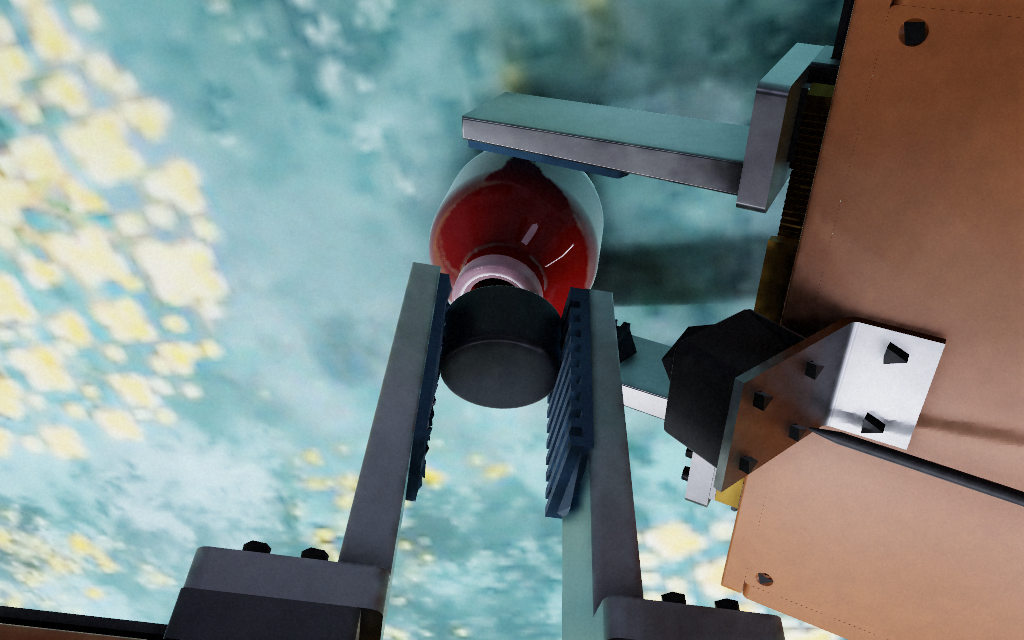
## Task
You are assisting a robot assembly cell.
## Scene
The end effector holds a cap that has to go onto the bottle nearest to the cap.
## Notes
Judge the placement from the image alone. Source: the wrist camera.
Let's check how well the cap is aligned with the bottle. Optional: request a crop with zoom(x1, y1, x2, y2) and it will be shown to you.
zoom(400, 190, 610, 400)
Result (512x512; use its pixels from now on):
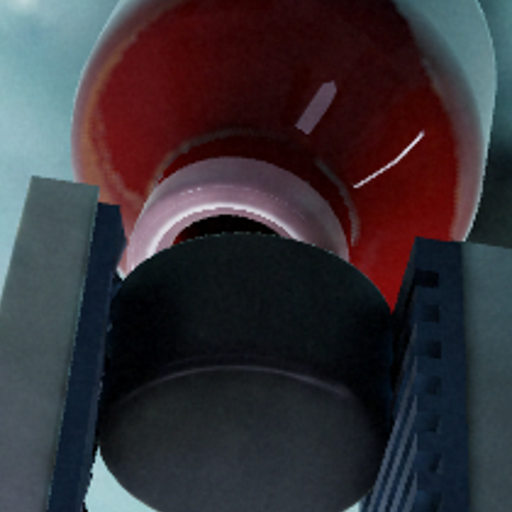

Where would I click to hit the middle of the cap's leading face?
(251, 330)

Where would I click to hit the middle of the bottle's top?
(233, 283)

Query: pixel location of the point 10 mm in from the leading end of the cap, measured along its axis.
(244, 418)

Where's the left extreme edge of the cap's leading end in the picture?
(108, 304)

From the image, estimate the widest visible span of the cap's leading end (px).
288

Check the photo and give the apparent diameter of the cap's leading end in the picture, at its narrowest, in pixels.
188

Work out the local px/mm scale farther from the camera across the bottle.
8.5

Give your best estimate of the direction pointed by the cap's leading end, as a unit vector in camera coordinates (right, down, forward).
[0.05, -0.75, 0.66]

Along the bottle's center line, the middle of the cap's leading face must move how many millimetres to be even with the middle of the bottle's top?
15 mm

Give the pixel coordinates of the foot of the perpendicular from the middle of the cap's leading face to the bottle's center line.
(204, 370)

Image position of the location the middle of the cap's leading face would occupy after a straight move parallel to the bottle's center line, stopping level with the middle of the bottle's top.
(278, 244)

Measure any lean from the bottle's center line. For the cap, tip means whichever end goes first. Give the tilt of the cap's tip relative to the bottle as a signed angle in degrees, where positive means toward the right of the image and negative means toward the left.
-10°

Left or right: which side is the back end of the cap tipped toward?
Right

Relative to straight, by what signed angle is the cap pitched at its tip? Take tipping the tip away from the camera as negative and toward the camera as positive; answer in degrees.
+14°

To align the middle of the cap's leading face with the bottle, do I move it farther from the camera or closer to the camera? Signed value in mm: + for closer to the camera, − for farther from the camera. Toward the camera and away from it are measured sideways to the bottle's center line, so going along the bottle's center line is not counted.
-6

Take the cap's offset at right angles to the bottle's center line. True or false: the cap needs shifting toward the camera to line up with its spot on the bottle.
False

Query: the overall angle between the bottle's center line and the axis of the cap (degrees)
17
